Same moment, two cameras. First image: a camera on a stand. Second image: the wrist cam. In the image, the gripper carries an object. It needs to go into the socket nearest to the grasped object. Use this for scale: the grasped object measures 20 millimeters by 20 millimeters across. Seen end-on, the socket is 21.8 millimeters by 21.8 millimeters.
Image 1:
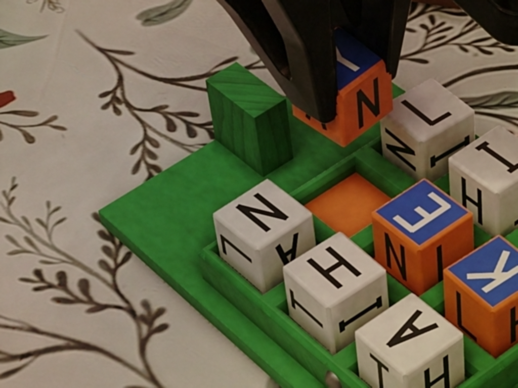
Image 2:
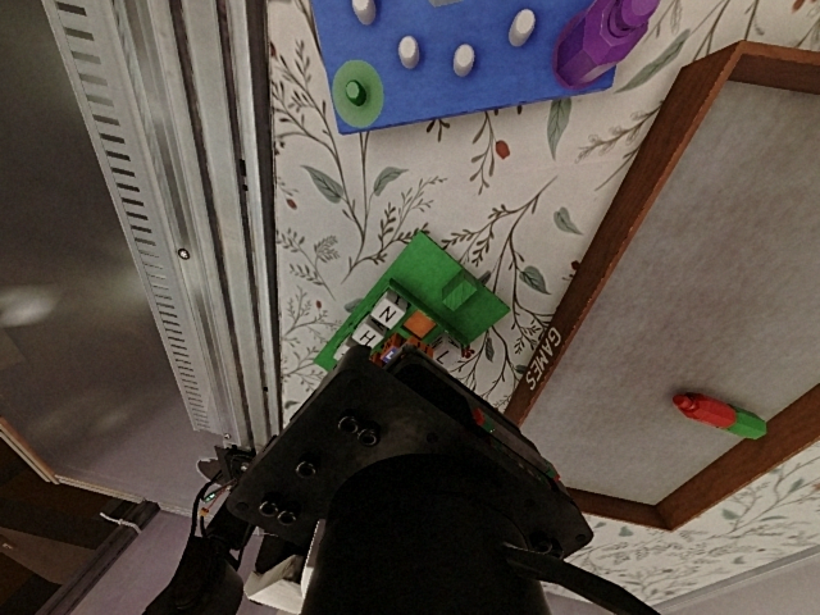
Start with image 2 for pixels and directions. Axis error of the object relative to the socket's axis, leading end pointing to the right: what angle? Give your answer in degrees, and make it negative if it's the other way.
2
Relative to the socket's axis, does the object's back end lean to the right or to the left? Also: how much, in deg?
left, 2°
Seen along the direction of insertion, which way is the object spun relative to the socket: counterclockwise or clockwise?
It's spun counterclockwise.
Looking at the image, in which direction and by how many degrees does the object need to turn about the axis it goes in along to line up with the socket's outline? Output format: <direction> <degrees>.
clockwise 5
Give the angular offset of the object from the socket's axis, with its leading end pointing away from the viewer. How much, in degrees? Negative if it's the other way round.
-2
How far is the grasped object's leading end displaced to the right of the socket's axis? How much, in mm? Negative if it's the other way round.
0
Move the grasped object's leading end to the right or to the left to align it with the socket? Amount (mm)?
0 mm
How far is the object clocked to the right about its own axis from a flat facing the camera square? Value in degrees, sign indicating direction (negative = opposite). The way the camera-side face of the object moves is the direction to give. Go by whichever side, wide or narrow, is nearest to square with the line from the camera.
25
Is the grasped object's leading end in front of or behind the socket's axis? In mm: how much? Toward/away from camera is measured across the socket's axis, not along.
0 mm
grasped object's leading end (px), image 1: x=343, y=113
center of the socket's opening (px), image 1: x=350, y=196
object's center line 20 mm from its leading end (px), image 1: x=339, y=58
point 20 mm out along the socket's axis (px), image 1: x=345, y=145
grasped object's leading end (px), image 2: x=415, y=350
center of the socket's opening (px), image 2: x=419, y=326
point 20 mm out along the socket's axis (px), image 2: x=417, y=340
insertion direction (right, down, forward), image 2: [0.12, -0.47, 0.88]
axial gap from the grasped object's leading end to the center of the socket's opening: 32 mm
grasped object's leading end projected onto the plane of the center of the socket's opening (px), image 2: x=419, y=326
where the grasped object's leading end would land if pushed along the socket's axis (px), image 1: x=351, y=197
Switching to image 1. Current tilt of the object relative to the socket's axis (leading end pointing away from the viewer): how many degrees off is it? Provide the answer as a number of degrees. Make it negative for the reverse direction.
2
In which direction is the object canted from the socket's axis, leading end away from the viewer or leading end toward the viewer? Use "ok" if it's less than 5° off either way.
ok
